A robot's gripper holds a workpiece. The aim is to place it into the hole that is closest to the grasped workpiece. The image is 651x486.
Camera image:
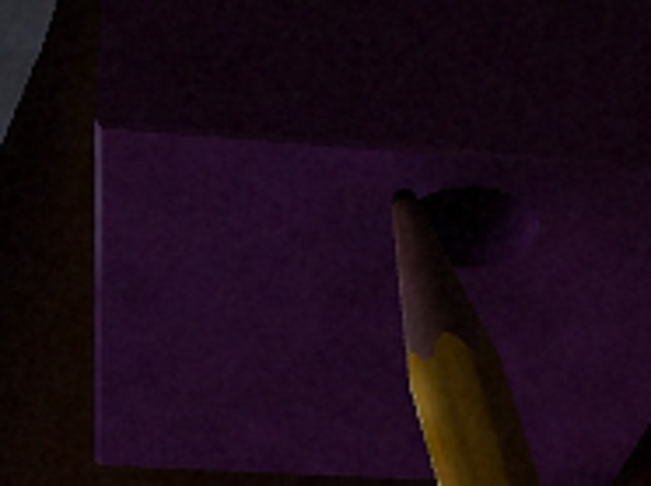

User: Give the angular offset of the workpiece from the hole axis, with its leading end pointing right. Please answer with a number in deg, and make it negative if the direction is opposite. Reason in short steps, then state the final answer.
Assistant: Leading end at [402, 191]
20 mm back along its center line: [462, 405]
If it were straight, that would be at [407, 418]
The difference has a component of 54.7 px right
At about 13.45 px/mm, that's 54.7 / 13.45 = 4.1 mm
Its back end leans asin(4.1 / 20) = 12° that way, so its leading end points left
Final answer: -12

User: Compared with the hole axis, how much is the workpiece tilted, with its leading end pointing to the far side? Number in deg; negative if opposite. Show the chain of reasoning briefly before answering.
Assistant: If it were straight, the workpiece would be seen about 56° from end-on
It's seen about 54° from end-on
Its back end leans 56 - 54 = 2° to the near side, so its leading end points to the far side
Final answer: +2

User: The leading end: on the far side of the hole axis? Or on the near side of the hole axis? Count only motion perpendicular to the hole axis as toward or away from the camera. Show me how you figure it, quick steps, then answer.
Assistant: Leading end at [402, 191], hole at [467, 228]
Gap along the axis ≈ 1.8 mm
Pushed straight in, it lands at [401, 172]
Its miss has a component of 58.1 px to the near side
Scale that way ≈ 6.83 px/mm
Offset = 58.1 / 6.83 = 8.5 mm
Final answer: Near side
